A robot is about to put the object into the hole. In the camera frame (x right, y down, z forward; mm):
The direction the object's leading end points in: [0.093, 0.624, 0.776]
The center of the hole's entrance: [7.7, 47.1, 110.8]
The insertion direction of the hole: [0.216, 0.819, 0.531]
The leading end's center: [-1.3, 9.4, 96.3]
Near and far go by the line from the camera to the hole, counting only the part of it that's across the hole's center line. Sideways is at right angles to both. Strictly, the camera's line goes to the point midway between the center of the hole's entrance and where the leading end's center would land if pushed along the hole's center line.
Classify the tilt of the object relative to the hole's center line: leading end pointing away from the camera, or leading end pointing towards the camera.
away

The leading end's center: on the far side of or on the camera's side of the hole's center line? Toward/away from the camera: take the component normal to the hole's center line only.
far side

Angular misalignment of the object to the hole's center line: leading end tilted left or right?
left
